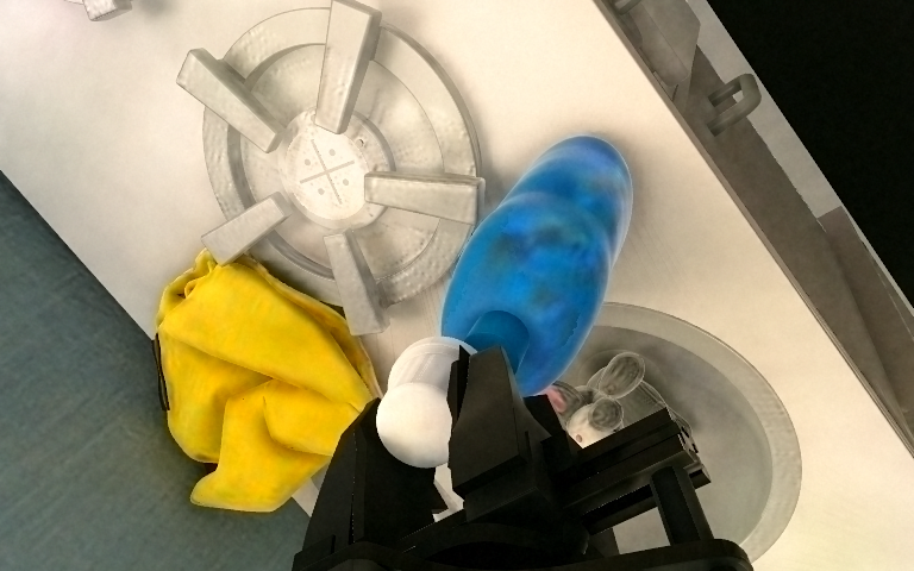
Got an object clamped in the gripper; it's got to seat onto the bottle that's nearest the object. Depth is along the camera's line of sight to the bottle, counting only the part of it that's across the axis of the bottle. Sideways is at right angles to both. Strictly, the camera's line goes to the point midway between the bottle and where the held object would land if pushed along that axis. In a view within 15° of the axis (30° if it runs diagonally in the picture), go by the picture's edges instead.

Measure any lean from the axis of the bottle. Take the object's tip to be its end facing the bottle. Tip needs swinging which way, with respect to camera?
Toward the camera.
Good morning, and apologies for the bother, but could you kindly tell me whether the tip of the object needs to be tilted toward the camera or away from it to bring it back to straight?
Toward
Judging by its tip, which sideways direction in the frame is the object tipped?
Left
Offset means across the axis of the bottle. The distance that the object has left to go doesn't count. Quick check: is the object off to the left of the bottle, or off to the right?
It's off to the left.
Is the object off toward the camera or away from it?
away
